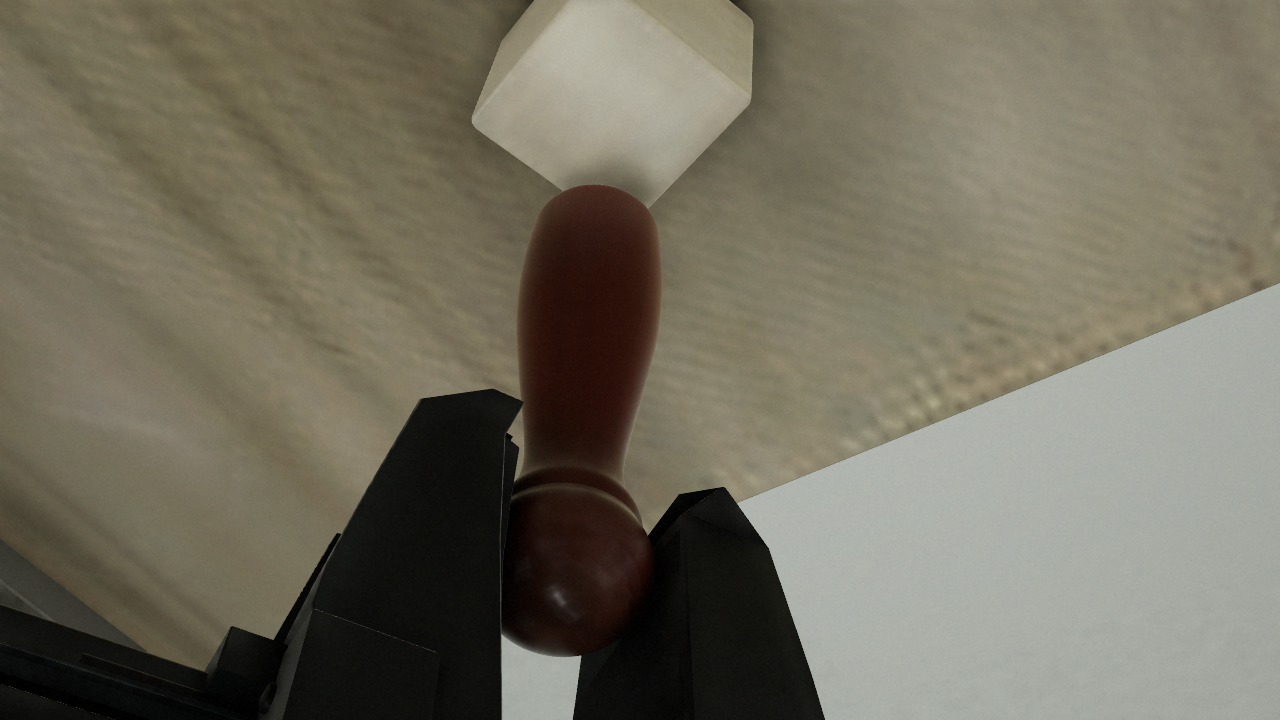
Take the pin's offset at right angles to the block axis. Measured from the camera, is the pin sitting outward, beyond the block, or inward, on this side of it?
Outward

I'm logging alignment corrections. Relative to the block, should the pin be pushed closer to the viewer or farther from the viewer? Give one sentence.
It should be pushed closer to the viewer.
